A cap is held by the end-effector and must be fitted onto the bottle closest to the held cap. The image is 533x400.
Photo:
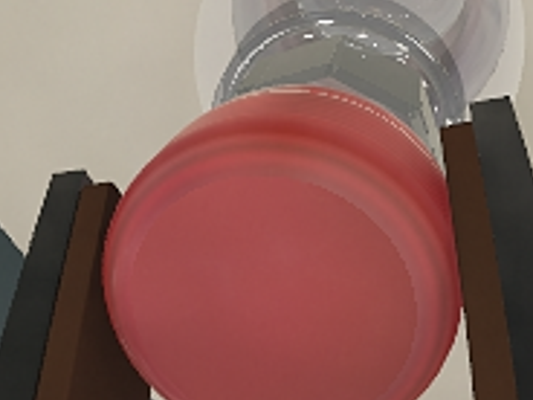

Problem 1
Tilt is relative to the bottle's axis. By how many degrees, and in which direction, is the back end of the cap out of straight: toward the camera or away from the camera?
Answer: 5°, toward the camera

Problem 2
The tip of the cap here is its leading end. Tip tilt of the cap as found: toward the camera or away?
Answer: As found, the tip is tilted 5° away from the camera.

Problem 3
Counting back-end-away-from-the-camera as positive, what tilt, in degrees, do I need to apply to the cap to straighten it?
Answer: 5 degrees

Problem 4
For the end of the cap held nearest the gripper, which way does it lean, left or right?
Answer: left

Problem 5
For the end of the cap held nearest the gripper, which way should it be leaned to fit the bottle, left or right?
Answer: right

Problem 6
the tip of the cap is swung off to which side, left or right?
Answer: right

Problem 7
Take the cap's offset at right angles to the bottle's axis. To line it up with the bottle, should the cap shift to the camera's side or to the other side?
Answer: the camera's side
